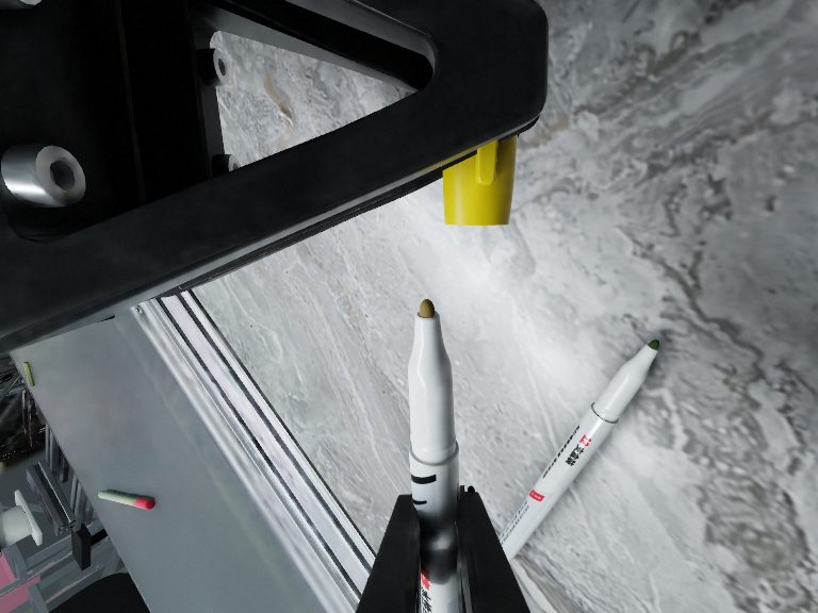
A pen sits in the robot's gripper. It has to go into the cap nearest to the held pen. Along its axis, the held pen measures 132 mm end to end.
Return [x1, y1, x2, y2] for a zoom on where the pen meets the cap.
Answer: [250, 160, 590, 500]
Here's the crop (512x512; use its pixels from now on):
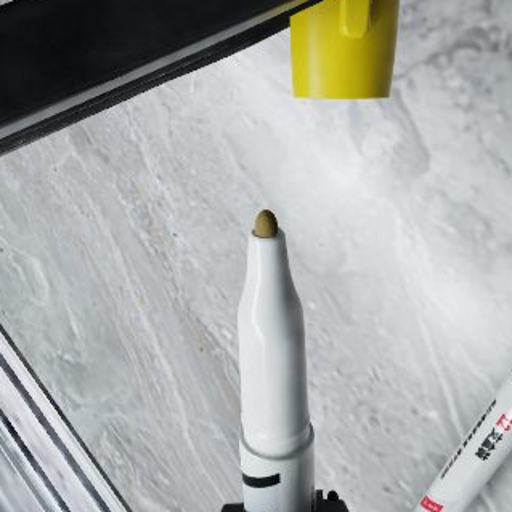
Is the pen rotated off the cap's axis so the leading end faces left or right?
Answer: left
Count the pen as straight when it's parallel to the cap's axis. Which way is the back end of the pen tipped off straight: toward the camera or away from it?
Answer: The back end is tipped away from the camera.
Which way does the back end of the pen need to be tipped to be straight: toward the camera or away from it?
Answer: The back end needs to be tipped toward the camera.
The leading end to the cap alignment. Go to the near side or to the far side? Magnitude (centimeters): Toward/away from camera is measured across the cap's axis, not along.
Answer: Unclear from this view: probably between 0.20 cm to the far side and 1.40 cm to the far side. I'd look again from closer, or from another side.
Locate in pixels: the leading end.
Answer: x=265, y=210
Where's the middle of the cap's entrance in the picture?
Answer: x=340, y=97
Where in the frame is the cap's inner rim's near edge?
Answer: x=343, y=98
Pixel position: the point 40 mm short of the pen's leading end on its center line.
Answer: x=278, y=473
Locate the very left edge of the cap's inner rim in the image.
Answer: x=298, y=97
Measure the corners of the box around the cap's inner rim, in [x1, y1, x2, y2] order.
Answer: [298, 95, 383, 98]
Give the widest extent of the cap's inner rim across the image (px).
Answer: 85 px
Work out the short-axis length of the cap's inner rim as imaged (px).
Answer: 3 px
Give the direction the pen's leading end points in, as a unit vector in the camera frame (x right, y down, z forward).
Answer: [-0.06, -0.90, -0.43]
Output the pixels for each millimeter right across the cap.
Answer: 8.9
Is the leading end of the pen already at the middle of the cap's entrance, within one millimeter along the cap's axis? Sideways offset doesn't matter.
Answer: no
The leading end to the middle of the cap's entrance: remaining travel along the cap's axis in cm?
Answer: 1.20 cm
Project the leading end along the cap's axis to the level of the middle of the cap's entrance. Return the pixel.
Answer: x=266, y=99
